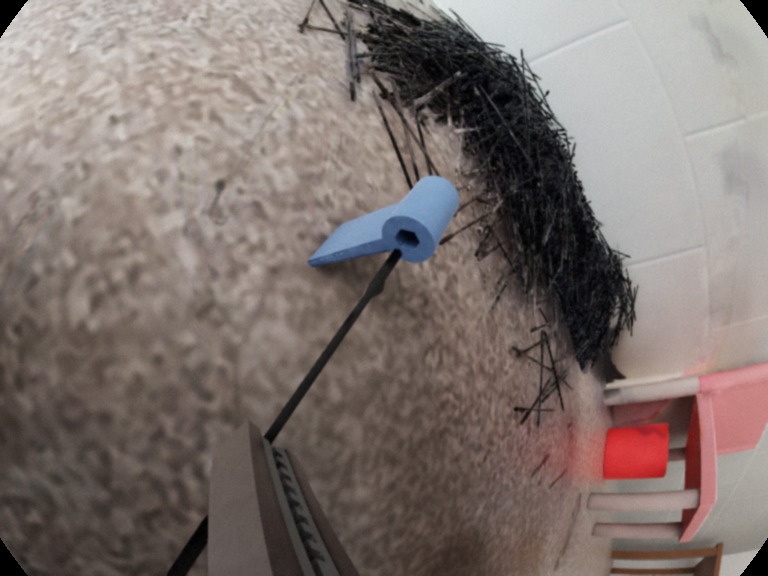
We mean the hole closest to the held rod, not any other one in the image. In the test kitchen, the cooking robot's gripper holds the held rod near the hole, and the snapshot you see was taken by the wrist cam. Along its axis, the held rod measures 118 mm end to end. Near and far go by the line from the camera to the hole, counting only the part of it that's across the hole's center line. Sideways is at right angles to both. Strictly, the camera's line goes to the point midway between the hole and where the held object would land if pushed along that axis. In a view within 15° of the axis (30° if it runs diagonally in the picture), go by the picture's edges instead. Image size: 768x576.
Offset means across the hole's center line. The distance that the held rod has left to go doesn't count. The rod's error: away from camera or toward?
Away from the camera.
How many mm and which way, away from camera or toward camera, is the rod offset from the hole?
4 mm away from the camera.
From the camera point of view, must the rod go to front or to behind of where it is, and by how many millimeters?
To front, 4 mm
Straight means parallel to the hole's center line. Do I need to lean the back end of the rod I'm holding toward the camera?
No.
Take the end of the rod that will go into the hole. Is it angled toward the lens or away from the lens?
Away from the lens
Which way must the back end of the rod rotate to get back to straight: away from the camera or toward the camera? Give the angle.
Away from the camera, 4°
